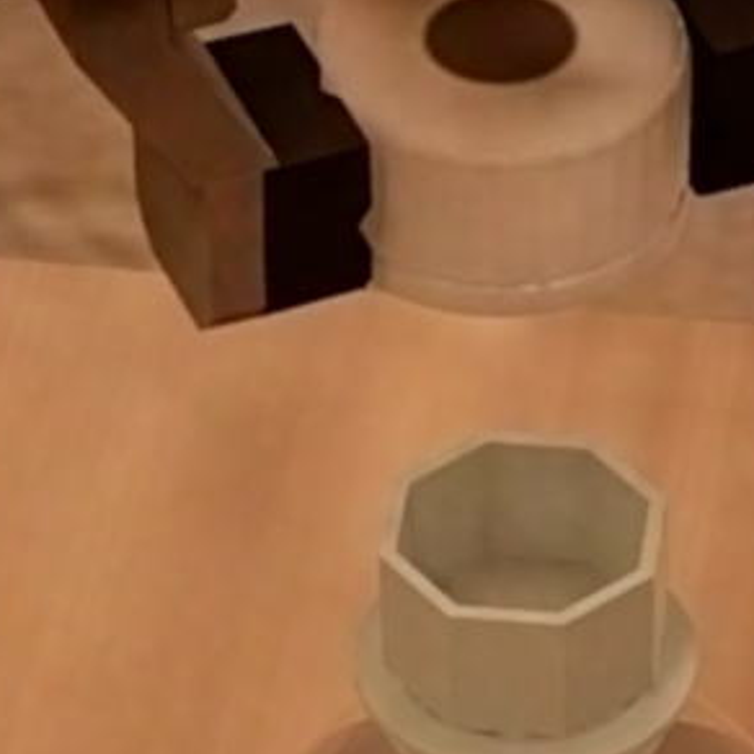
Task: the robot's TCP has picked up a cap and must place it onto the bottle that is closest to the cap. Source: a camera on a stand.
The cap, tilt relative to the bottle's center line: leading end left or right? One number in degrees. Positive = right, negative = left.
-1
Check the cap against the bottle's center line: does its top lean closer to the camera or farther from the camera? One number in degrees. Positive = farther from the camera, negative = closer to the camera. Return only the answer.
+1
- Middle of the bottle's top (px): (522, 525)
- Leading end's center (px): (500, 200)
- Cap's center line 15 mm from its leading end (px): (500, 60)
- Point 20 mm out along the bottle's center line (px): (519, 355)
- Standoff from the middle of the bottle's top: 38.0 mm
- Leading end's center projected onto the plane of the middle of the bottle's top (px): (507, 531)
